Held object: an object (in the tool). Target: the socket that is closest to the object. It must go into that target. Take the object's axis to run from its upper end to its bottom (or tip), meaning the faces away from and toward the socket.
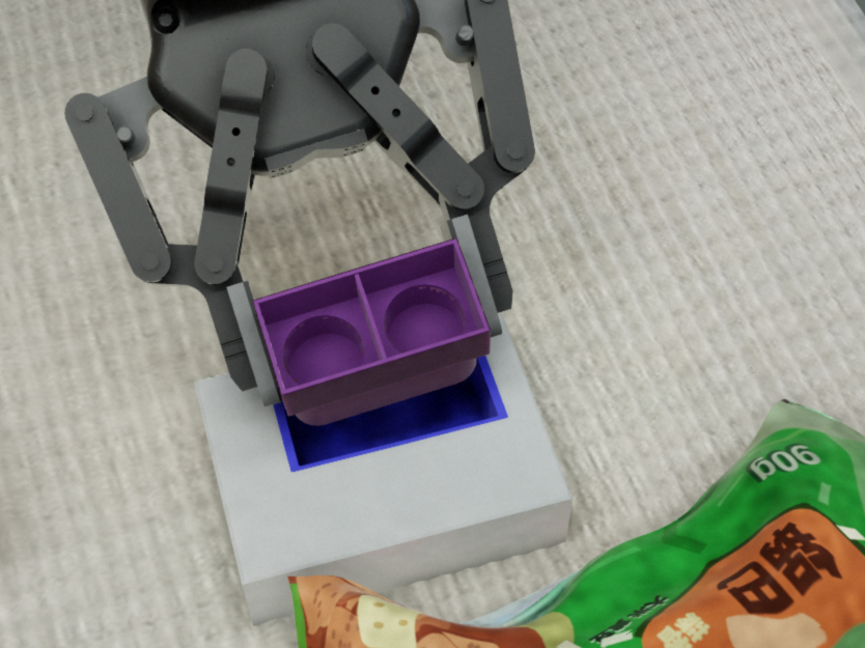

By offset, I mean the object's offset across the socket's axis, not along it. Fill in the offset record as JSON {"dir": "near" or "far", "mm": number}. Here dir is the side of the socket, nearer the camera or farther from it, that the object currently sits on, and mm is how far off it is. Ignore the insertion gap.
{"dir": "far", "mm": 6}
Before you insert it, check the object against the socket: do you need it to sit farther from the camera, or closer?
Closer
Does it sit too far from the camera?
Yes.
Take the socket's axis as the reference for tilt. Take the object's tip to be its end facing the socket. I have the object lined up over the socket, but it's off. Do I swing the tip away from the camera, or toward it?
Toward the camera.
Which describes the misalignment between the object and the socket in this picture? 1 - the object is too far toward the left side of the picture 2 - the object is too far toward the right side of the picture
1
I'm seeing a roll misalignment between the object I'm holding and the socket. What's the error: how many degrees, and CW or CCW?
2° CCW
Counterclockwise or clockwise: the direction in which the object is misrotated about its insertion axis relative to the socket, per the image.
counterclockwise
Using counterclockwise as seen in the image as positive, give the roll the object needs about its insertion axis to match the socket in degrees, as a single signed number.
-2
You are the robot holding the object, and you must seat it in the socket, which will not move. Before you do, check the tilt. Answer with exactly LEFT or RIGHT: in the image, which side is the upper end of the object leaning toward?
LEFT
